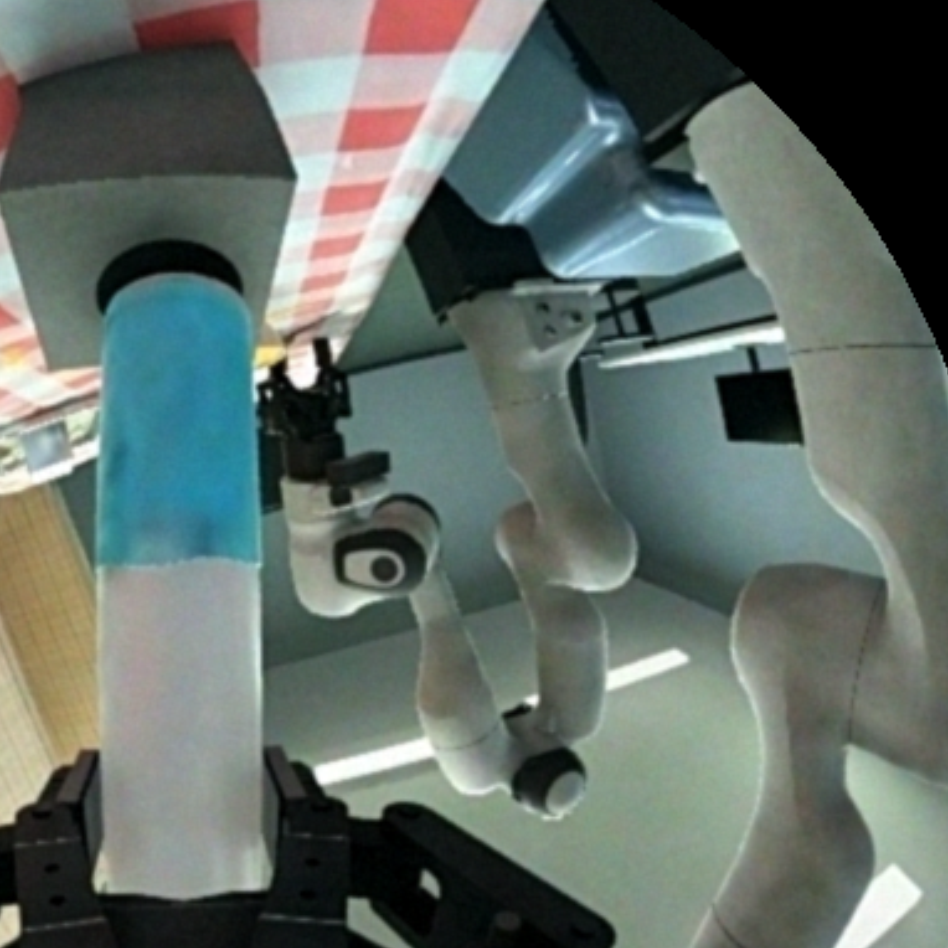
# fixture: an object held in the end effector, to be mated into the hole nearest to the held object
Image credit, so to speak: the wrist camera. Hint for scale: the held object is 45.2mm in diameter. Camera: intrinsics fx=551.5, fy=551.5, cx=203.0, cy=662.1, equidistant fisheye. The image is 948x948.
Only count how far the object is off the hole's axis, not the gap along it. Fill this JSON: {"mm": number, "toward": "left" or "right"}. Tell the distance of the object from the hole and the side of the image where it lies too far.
{"mm": 2.1, "toward": "right"}

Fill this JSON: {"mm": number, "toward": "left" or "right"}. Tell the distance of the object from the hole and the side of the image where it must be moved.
{"mm": 2.1, "toward": "left"}

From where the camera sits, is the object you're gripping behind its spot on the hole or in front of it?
Behind

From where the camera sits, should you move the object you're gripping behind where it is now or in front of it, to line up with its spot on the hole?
In front

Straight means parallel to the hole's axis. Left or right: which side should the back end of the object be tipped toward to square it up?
Right

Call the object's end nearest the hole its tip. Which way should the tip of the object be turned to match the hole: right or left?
Left

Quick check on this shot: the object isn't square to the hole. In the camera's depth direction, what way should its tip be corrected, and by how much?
Away from the camera, 7°

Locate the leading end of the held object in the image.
[177, 310]

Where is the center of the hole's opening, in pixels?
[169, 293]

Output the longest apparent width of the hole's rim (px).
148

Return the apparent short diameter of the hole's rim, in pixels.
98

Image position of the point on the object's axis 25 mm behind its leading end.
[177, 375]

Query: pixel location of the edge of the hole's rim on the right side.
[243, 289]

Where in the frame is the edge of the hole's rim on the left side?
[94, 300]

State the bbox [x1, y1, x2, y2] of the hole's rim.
[95, 239, 243, 337]

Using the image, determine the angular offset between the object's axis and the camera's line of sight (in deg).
54

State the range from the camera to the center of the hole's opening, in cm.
18.4 cm

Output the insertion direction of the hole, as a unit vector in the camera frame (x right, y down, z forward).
[-0.07, -0.99, 0.12]

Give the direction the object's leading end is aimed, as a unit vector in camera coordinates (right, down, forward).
[-0.02, -1.00, 0.00]

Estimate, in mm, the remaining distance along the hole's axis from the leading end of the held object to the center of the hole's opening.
3.5 mm

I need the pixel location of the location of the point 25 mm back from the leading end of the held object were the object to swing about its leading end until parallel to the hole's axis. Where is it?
[181, 370]

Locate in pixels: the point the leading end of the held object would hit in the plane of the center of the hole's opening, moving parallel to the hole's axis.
[176, 303]

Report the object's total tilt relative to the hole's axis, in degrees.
8
